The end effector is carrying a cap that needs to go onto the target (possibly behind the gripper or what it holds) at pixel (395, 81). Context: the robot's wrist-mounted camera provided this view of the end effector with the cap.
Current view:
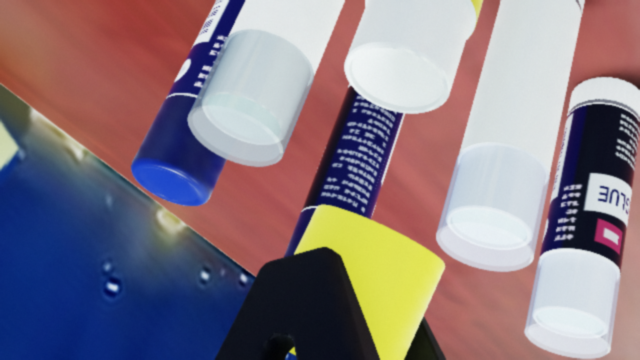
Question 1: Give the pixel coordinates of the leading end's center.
(380, 236)
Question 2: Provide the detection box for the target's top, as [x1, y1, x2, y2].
[343, 43, 450, 114]
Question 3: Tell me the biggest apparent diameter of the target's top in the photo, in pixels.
109 px
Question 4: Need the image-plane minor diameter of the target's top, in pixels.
65 px
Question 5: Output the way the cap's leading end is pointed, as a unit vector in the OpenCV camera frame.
[0.43, -0.88, 0.18]
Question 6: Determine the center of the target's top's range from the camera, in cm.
15.4 cm
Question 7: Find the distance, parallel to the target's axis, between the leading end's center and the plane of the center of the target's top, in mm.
35.4 mm
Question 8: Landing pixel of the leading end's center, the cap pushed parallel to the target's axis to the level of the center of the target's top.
(428, 83)
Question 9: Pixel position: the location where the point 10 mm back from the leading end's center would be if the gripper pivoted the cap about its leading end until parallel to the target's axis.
(365, 286)
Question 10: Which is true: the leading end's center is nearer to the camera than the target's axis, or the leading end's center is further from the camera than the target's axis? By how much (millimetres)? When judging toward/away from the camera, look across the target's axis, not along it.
Nearer, 2.5 mm
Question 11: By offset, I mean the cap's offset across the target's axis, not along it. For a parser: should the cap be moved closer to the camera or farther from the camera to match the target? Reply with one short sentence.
It should be moved farther from the camera.
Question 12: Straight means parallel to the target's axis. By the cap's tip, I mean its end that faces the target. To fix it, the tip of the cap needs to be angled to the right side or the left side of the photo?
It needs to be angled to the left side.
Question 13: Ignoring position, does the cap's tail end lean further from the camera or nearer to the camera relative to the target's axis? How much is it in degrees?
Further, 16 deg
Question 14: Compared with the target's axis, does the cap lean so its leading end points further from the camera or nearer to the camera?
Nearer
